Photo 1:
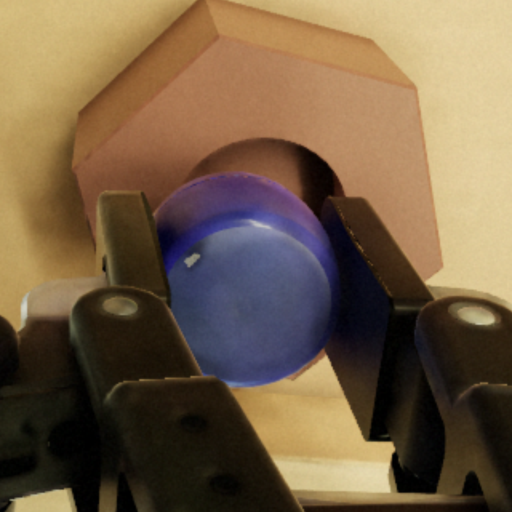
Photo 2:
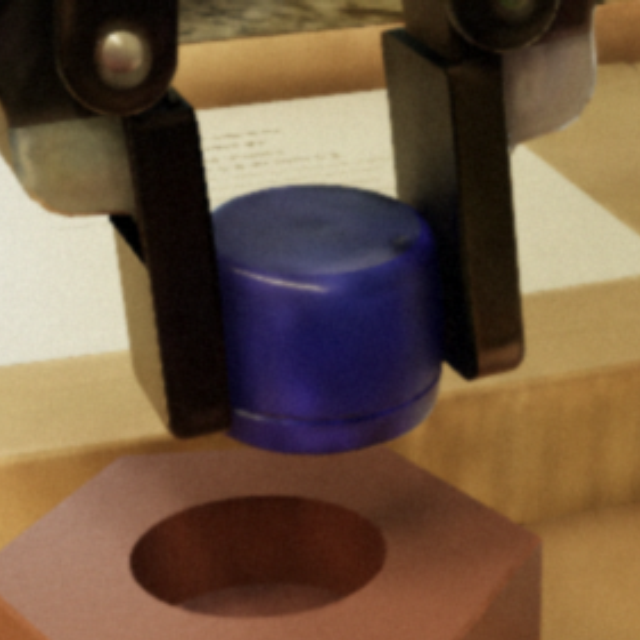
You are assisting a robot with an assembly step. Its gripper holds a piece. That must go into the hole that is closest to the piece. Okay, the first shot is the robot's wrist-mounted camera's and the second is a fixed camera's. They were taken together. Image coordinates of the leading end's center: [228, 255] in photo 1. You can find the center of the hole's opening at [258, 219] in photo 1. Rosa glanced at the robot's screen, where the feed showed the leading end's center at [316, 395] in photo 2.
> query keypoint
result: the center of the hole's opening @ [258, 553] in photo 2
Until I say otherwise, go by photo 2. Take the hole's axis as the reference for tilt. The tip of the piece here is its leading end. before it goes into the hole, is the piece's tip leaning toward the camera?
no
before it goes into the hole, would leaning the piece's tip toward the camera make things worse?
no
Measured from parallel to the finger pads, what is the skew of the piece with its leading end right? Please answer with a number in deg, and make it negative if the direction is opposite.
-3
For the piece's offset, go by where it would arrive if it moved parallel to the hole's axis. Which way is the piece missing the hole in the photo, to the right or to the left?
It's missing it to the right.
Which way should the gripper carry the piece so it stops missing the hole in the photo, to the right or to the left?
It should carry it to the left.
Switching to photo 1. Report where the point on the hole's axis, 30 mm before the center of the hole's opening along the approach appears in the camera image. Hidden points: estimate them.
[281, 293]
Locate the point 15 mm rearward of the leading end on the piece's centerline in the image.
[239, 289]
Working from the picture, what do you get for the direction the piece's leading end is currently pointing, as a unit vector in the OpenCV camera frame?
[0.08, -0.31, 0.95]
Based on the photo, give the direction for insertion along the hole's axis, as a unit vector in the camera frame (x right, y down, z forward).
[0.09, -0.40, 0.91]
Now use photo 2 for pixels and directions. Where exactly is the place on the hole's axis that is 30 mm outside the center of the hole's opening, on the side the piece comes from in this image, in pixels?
[245, 327]
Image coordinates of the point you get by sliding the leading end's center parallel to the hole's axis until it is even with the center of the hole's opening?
[322, 550]
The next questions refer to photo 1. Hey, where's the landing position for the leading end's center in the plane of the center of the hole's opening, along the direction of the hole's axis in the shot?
[218, 207]
